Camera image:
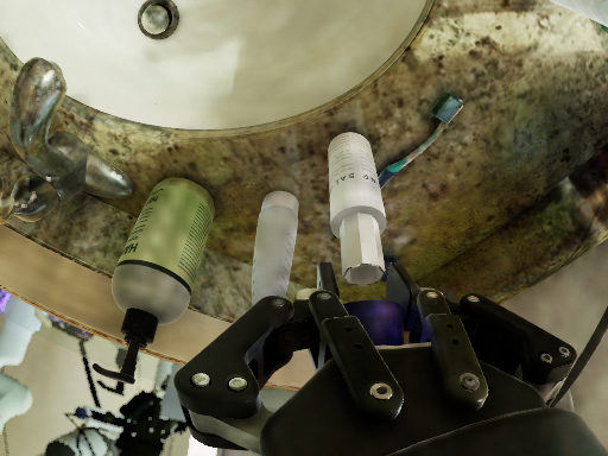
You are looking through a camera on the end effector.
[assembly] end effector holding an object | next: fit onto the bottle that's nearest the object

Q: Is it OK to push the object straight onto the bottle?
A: Not yet. Tilt the object's back end 10° nearer to the camera, pivoting on its leading end. Move the object 3.7 mm further from the camera. Then push it straight on.

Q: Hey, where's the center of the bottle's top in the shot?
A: (364, 275)

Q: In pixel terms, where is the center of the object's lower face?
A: (366, 310)

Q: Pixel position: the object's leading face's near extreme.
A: (365, 299)

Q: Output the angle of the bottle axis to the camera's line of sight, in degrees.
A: 58

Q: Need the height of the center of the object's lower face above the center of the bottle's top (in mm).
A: 23.2

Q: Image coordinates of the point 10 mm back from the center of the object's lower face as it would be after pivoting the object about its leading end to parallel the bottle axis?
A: (367, 329)

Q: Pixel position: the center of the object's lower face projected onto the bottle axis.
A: (367, 313)

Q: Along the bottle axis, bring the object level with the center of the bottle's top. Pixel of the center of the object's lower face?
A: (363, 271)

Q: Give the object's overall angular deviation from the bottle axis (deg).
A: 10
